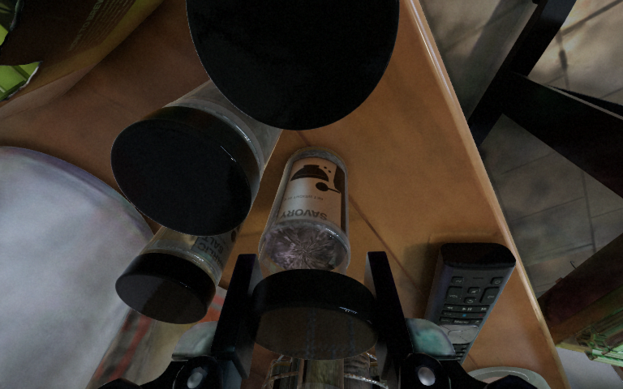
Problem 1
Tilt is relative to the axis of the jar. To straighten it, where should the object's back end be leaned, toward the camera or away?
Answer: It should be leaned toward the camera.

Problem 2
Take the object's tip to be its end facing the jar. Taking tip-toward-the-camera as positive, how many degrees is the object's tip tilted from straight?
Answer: 4 degrees

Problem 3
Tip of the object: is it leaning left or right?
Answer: Left.

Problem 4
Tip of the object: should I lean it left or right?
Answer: Right.

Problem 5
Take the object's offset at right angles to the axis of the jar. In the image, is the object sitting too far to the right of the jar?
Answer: Yes

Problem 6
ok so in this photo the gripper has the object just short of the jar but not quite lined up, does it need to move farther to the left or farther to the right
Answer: farther to the left

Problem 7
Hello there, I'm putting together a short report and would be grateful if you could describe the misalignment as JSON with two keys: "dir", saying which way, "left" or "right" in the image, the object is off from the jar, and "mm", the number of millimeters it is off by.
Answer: {"dir": "right", "mm": 6.2}

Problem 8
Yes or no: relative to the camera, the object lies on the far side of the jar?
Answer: No

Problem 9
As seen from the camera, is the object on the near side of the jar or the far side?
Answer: near
